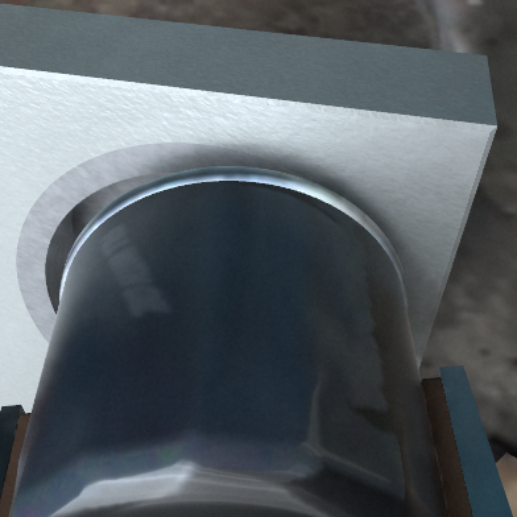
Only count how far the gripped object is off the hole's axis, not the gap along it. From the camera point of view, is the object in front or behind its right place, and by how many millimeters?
In front, 9.9 mm

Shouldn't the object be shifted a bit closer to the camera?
No

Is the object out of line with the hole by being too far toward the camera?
Yes

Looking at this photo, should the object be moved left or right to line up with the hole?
It should be moved left.

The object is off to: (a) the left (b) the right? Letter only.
b

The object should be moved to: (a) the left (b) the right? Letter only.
a

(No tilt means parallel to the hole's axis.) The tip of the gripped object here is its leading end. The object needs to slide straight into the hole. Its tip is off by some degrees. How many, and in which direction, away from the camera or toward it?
3 degrees, away from the camera.

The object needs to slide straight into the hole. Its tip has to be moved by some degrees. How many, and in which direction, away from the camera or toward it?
3 degrees, toward the camera.

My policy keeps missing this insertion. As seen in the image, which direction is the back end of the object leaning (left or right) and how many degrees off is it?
Right, 7 degrees

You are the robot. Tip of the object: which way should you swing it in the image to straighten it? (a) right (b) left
a
